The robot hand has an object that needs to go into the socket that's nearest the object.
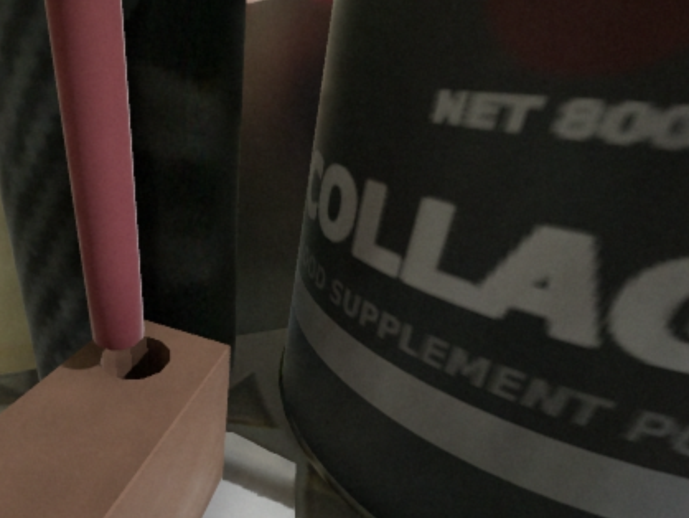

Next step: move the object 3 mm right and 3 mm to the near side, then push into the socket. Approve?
No. That move goes the wrong way. Move the object 3 mm right and 3 mm to the far side. Then guide it straight in.

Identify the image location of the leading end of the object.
(119, 338)

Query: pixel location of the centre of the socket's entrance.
(136, 356)

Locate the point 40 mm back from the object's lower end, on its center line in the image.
(93, 87)

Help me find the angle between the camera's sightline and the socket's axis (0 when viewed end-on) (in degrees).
52 deg

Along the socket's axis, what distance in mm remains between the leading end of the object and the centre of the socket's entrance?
7 mm

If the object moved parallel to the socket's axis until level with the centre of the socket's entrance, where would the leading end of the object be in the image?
(122, 369)
